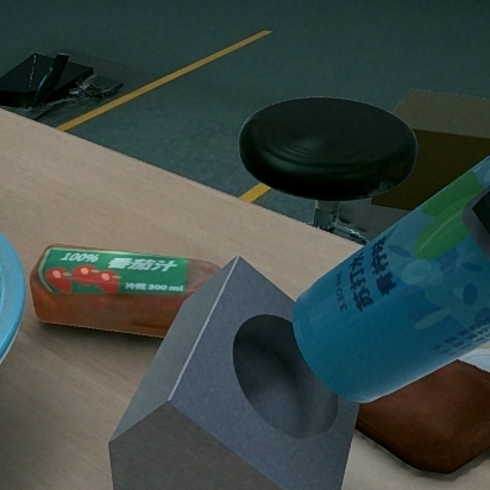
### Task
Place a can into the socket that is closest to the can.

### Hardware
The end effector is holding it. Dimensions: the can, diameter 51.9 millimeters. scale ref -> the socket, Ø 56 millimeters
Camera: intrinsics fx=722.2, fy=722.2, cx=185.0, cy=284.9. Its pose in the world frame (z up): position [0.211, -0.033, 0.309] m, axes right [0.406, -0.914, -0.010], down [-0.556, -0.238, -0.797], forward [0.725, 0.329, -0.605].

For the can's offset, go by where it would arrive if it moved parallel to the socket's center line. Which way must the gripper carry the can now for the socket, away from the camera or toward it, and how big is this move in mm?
Toward the camera, 8.9 mm.
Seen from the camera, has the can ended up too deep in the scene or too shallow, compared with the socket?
Too deep
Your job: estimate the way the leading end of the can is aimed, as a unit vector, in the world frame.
[0.00, 0.61, -0.79]
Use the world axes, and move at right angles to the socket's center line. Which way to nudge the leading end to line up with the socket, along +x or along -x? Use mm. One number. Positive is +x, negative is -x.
-7.9
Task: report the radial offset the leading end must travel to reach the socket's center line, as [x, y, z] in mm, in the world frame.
[-7.9, 3.4, 2.6]
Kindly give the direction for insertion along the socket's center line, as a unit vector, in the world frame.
[0.00, 0.61, -0.80]
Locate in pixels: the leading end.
(341, 343)
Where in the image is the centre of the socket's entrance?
(287, 374)
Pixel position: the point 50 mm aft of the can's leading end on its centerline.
(440, 282)
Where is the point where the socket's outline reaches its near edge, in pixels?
(247, 399)
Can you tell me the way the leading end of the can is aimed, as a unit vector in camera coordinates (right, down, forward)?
[-0.55, 0.48, 0.68]
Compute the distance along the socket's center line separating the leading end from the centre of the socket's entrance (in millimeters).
25.0 mm
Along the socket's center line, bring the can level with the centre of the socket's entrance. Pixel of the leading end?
(300, 368)
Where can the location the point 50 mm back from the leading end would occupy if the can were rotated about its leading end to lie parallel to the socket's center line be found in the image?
(439, 281)
